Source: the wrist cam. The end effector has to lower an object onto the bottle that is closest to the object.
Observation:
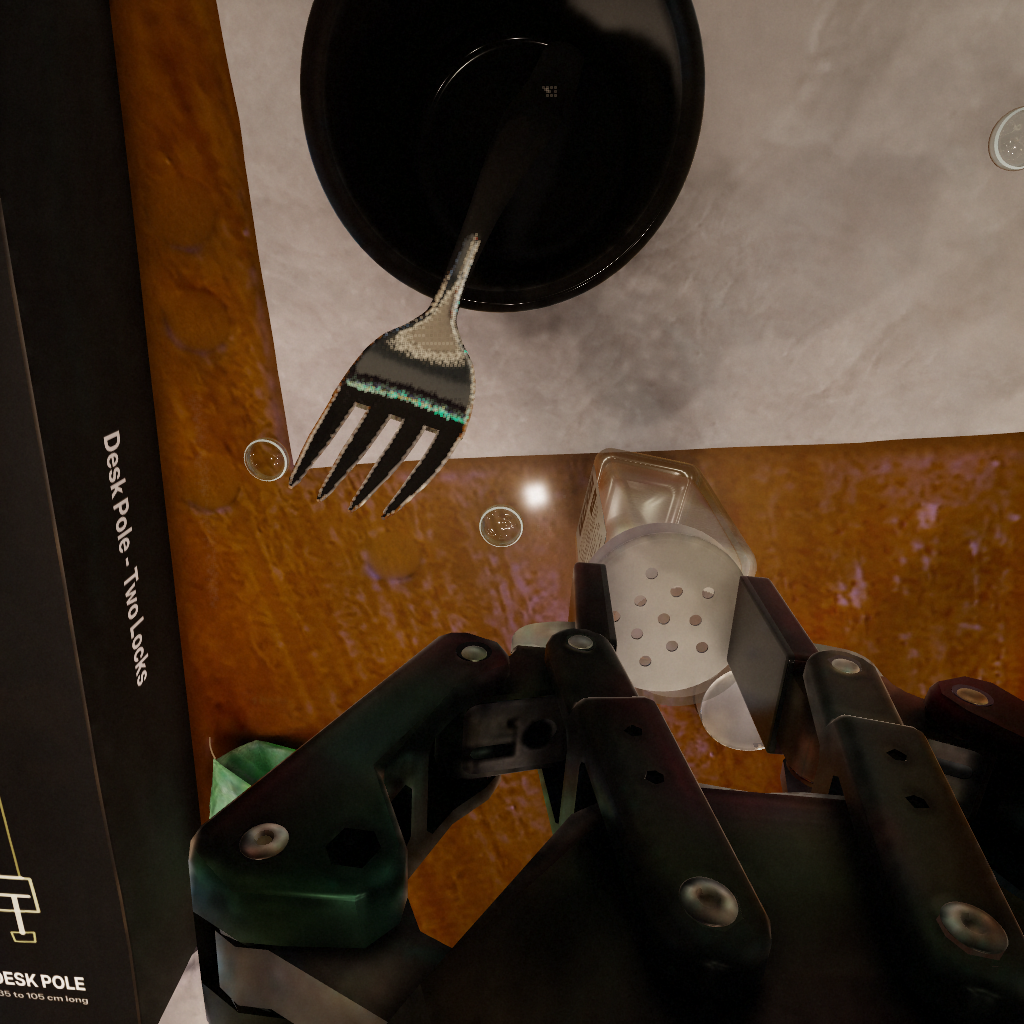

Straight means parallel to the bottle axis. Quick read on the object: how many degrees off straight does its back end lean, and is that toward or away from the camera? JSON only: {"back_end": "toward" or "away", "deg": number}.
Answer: {"back_end": "toward", "deg": 5}
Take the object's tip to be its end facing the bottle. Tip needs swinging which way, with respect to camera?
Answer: Toward the camera.
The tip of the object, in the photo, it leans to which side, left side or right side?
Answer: left
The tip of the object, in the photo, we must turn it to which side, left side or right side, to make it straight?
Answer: right
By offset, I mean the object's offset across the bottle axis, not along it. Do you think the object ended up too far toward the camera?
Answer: Yes
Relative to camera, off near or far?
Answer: Near
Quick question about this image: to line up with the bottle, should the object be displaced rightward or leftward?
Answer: It should be displaced rightward.
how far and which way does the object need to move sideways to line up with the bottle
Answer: 1.6 mm right
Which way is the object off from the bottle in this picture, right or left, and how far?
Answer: Left, 1.6 mm
